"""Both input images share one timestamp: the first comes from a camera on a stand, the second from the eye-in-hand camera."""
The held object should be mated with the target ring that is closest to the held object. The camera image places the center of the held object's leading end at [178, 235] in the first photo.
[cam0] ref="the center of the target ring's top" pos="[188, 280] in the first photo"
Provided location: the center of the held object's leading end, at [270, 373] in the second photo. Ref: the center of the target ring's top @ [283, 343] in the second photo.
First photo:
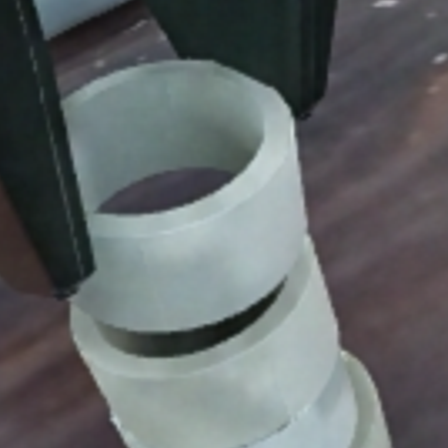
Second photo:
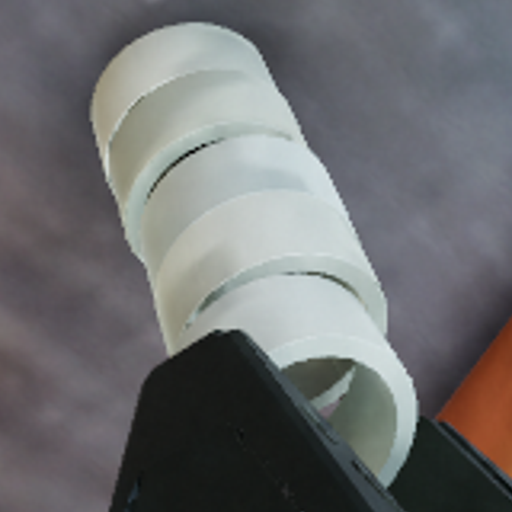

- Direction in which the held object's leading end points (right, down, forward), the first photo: [0.19, 0.75, 0.63]
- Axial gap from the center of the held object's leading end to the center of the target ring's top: 0.30 cm
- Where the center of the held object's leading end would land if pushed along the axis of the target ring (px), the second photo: [262, 350]
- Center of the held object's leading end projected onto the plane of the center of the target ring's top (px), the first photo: [189, 263]
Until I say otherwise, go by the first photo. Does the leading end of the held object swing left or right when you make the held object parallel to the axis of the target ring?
Right
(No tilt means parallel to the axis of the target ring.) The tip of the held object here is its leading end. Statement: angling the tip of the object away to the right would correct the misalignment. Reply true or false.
true
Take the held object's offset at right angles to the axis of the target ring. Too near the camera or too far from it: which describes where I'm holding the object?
Too far from it.
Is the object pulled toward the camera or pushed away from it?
pushed
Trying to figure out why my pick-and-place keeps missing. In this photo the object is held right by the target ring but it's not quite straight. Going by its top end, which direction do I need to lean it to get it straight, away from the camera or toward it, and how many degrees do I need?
Away from the camera, 7°
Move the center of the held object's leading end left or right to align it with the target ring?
Left
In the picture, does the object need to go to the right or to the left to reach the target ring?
It needs to go to the left.
